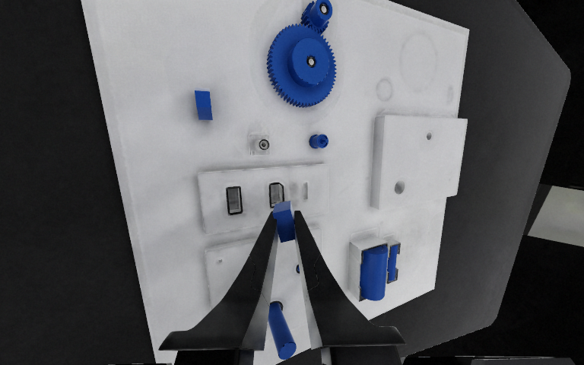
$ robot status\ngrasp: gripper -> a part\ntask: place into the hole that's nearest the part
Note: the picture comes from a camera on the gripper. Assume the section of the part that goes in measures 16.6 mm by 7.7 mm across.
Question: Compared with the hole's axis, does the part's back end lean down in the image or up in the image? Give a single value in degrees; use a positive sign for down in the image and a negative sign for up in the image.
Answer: 2
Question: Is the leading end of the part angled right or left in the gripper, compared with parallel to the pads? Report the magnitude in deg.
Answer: 0°
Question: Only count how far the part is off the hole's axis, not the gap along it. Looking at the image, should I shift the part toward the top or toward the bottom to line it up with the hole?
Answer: Shift it toward the top of the image.
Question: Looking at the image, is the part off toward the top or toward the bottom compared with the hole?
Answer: It's off toward the bottom of the image.
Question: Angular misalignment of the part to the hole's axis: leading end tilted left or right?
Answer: right
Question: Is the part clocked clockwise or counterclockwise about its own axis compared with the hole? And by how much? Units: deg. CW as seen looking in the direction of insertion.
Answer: 13° counterclockwise
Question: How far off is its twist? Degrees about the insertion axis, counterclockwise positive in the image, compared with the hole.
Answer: +13
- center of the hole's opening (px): [276, 195]
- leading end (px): [286, 211]
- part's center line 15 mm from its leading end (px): [286, 218]
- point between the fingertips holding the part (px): [284, 214]
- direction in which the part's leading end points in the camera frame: [0.00, -0.21, 0.98]
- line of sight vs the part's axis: 21°
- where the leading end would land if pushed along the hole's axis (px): [276, 202]
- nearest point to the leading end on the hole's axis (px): [287, 203]
